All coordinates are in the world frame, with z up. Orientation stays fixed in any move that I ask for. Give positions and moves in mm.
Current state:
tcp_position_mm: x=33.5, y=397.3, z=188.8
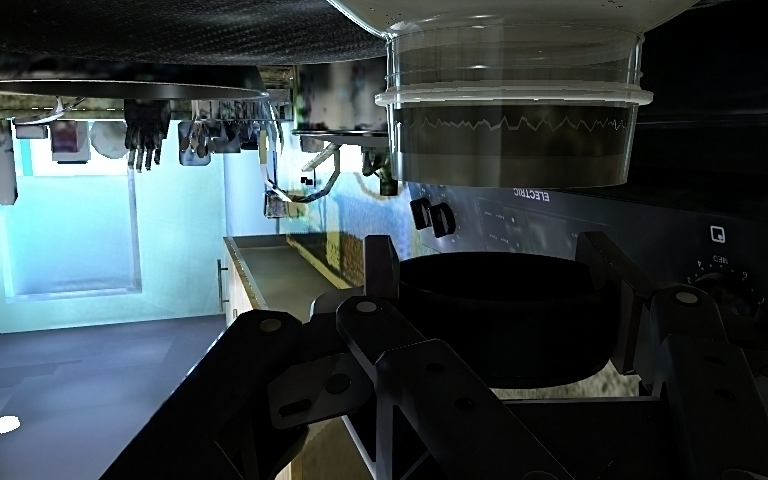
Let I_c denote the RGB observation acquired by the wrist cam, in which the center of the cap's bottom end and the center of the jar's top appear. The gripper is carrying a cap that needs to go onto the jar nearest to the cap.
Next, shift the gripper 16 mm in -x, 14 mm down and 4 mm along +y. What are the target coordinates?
x=17.5, y=401.3, z=174.8
